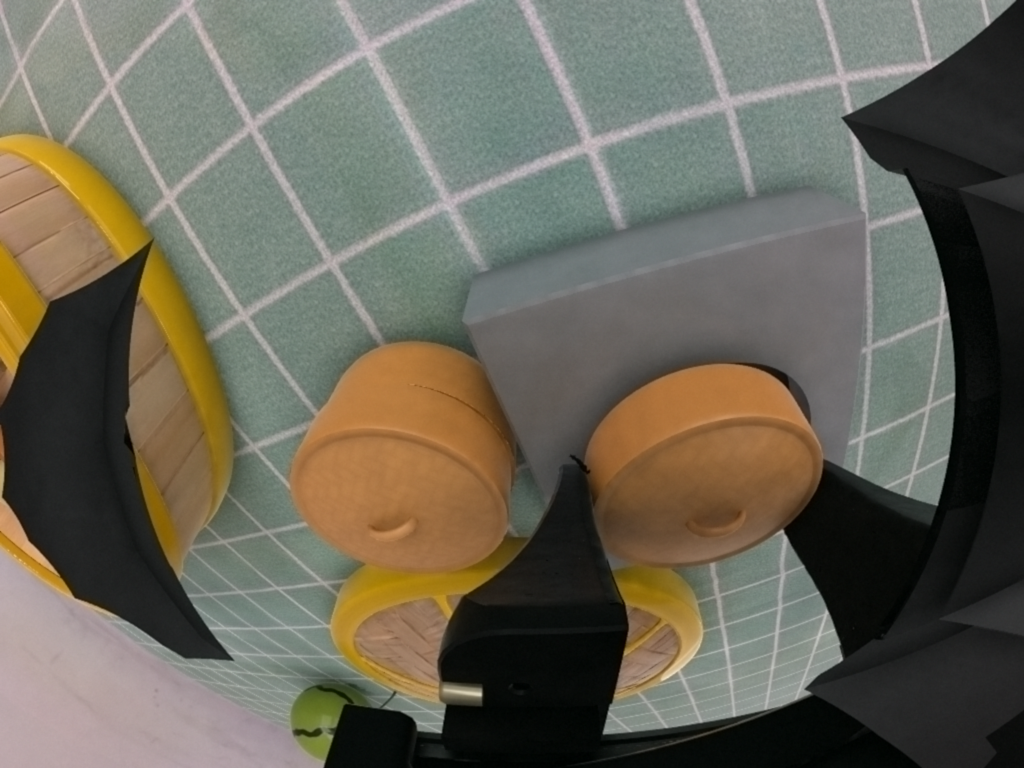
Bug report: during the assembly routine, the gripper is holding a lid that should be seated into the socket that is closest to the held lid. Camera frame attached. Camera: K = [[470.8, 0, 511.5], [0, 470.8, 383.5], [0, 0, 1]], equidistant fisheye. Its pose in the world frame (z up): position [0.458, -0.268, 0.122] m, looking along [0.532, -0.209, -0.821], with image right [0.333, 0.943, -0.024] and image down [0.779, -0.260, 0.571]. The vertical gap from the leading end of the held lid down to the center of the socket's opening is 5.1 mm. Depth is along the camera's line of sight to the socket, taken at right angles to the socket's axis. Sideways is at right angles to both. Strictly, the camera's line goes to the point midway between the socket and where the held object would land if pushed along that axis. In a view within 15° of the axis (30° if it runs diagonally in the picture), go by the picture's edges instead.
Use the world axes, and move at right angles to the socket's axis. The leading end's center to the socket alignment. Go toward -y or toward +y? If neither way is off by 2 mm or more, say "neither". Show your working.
Move to the right ≈ 5.5 mm, along [-0.20, 0.98, 0.00]
Move further from the camera ≈ 8.7 mm, along [0.98, 0.20, 0.00]
y: 5.5 × 0.98 + 8.7 × 0.2 = 7.1 mm
Final answer: +y
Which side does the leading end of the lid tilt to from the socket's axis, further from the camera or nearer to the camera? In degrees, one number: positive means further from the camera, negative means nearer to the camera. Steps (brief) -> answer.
Leading end at [695, 455]
20 mm back along its center line: [714, 514]
If it were straight, that would be at [715, 511]
The difference has a component of 2.6 px further from the camera
At about 2.31 px/mm, that's 2.6 / 2.31 = 1.1 mm
Its tail end leans asin(1.1 / 20) = 3° that way, so its leading end points nearer to the camera
Final answer: -3
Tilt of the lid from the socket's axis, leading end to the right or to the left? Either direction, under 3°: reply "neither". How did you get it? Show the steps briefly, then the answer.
Leading end at [695, 455]
20 mm back along its center line: [714, 514]
If it were straight, that would be at [715, 511]
The difference has a component of 2.6 px to the left
At about 4.06 px/mm, that's 2.6 / 4.06 = 0.6 mm
Its tail end leans asin(0.6 / 20) = 2° that way, so its leading end points to the right
Final answer: neither
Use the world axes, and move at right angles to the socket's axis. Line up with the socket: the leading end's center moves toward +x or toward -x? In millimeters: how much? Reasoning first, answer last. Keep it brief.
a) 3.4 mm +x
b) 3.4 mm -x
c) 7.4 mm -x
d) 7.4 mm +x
Move to the right ≈ 5.5 mm, along [-0.20, 0.98, 0.00]
Move further from the camera ≈ 8.7 mm, along [0.98, 0.20, 0.00]
x: 5.5 × -0.2 + 8.7 × 0.98 = 7.4 mm
Final answer: d
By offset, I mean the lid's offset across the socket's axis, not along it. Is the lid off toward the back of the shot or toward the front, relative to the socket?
Toward the front
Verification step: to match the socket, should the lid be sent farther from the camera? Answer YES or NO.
YES
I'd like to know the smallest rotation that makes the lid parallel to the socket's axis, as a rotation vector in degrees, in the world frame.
[-1, -4, 0]
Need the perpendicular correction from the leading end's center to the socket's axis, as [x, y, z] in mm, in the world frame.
[7.4, 7.2, 0.0]
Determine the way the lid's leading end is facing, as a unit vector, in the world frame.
[-0.06, 0.02, -1.00]
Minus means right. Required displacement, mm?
-5.5 mm
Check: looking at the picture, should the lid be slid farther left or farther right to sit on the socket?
Farther right
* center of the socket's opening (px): [716, 454]
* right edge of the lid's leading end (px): [797, 411]
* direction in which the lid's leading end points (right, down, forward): [0.02, -0.62, 0.78]
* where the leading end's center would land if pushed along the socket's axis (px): [690, 442]
